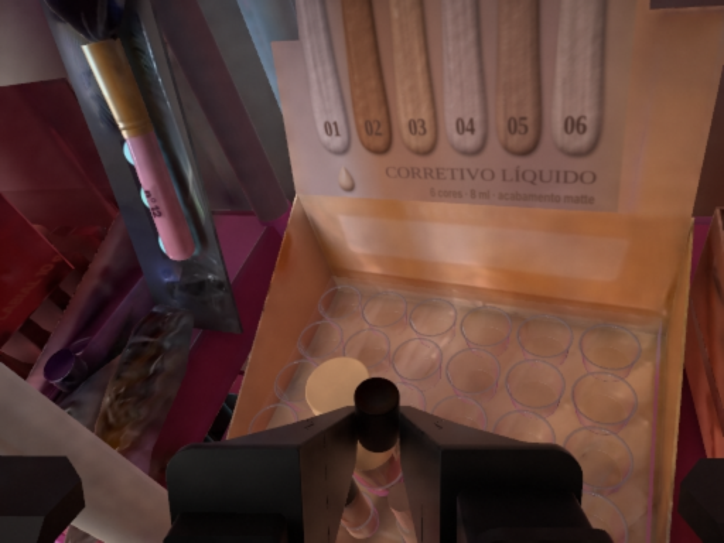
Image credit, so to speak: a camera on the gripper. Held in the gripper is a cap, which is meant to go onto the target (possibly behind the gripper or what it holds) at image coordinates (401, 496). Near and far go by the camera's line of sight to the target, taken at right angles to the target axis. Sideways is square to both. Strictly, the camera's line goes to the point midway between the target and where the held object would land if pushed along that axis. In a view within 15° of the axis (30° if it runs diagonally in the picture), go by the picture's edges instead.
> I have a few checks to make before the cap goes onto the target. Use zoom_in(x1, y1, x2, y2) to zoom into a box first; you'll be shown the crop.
zoom_in(270, 343, 470, 543)
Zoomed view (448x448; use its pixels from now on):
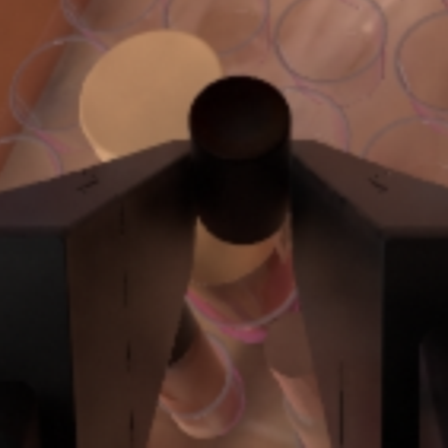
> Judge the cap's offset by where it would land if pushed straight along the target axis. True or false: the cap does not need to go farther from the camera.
True
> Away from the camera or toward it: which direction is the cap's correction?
Toward the camera.
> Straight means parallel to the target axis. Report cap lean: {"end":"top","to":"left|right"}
{"end":"top","to":"right"}
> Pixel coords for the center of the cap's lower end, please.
[243, 203]
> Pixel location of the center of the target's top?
[295, 344]
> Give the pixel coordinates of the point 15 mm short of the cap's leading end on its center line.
[240, 148]
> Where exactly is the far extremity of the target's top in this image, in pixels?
[281, 315]
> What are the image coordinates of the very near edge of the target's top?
[309, 374]
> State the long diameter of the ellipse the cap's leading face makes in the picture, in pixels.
94
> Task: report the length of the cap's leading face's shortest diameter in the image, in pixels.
84
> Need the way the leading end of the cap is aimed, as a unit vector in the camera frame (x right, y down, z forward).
[0.05, 0.75, 0.66]
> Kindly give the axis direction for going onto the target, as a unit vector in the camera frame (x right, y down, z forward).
[0.25, 0.69, 0.68]
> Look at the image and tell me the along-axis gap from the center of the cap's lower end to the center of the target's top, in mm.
34.7
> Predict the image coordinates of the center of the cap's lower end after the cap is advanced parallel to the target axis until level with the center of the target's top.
[288, 297]
